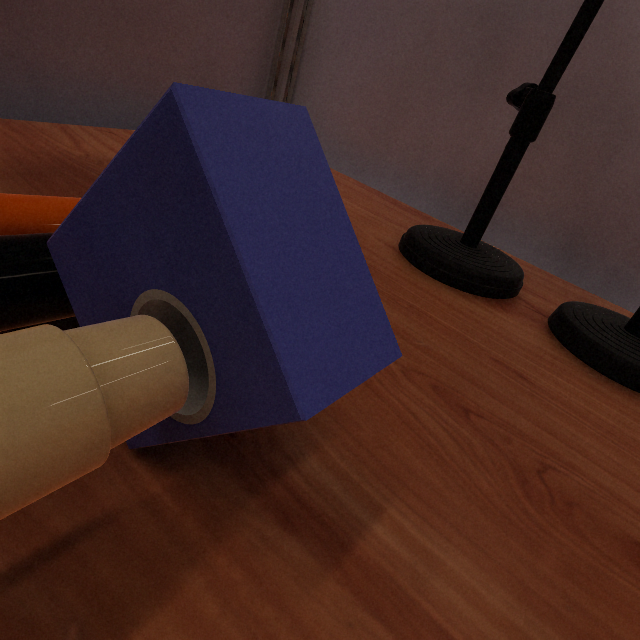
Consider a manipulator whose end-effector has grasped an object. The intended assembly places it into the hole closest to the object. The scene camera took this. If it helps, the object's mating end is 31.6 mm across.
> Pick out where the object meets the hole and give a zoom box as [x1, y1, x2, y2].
[0, 190, 330, 520]
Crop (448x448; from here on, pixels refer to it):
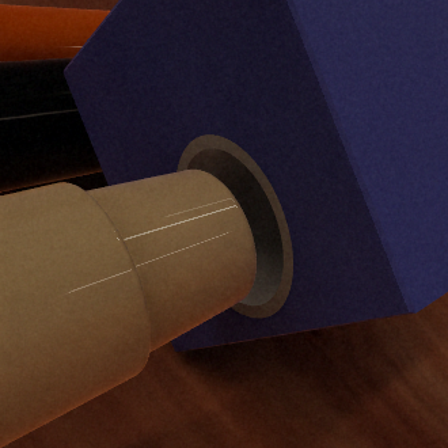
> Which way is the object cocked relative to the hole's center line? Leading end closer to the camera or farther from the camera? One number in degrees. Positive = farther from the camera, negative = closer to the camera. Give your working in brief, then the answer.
If it were straight, the object would be seen about 62° from end-on
It's seen about 61° from end-on
Its tail end leans 62 - 61 = 1° closer to the camera, so its leading end points farther from the camera
So: 1
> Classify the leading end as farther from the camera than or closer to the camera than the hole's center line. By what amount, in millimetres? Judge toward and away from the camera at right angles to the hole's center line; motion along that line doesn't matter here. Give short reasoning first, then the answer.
Leading end at (215, 235), hole at (229, 228)
Gap along the axis ≈ 7.3 mm
Pushed straight in, it lands at (249, 222)
Its miss has a component of 20.9 px closer to the camera
Scale that way ≈ 2.8 px/mm
Offset = 20.9 / 2.8 = 7.5 mm
So: 7.5 mm closer
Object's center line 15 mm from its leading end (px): (132, 266)
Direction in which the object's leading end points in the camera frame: [0.60, -0.25, 0.76]
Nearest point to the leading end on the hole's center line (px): (195, 241)
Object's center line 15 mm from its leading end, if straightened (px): (132, 266)
